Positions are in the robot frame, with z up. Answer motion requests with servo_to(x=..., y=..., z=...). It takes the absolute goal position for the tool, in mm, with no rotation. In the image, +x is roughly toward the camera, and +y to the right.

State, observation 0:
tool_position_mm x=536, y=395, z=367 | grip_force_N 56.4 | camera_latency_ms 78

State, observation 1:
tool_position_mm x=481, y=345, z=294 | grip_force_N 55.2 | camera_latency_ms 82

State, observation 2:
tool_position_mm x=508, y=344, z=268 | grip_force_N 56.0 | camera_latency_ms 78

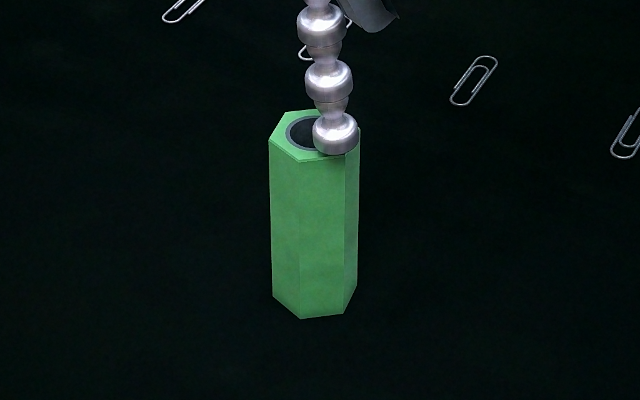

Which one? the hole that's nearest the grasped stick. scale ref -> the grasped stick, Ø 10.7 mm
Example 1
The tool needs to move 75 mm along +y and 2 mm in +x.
servo_to(x=510, y=419, z=268)
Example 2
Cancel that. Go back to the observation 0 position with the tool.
servo_to(x=536, y=395, z=367)
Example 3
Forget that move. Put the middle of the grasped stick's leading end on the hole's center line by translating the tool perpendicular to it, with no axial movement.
servo_to(x=501, y=340, z=268)
